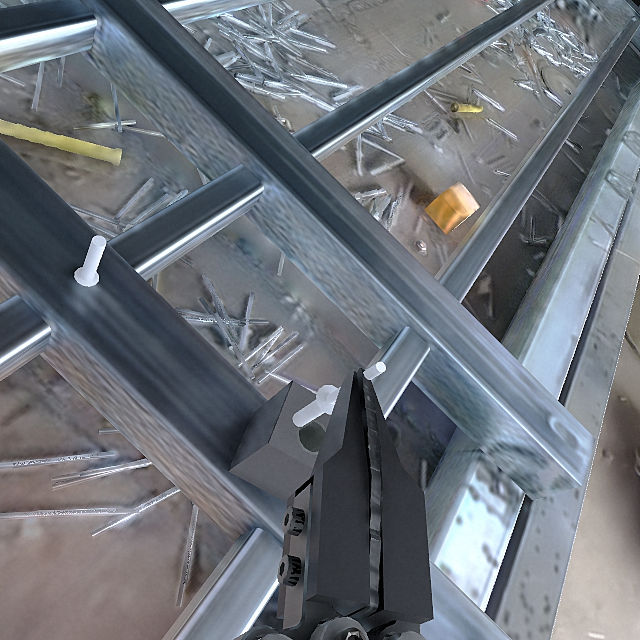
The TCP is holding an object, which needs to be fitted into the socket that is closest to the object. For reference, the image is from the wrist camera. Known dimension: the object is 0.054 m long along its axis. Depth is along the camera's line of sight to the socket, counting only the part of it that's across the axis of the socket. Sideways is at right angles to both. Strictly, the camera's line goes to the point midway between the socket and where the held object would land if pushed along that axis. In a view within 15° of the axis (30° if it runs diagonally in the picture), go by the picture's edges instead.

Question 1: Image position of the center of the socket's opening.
(312, 436)

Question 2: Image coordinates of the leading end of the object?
(299, 419)

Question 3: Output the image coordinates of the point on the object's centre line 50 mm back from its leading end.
(372, 371)

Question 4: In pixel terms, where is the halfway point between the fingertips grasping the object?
(355, 368)

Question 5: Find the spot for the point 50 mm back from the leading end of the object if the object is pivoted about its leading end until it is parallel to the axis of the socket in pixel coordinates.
(388, 356)

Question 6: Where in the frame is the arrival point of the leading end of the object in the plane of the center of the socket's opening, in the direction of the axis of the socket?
(286, 428)

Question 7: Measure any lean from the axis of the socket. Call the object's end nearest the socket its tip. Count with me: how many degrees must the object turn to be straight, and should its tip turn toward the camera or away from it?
8.5 degrees, toward the camera.

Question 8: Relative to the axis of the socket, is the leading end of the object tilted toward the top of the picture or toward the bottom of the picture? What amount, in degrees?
Up, 1.3 deg

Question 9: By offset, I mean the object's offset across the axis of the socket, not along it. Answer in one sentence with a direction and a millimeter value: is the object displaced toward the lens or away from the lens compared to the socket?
It is displaced 7 mm toward the lens.

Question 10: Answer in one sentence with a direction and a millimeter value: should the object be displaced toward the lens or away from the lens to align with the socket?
It should be displaced 7 mm away from the lens.
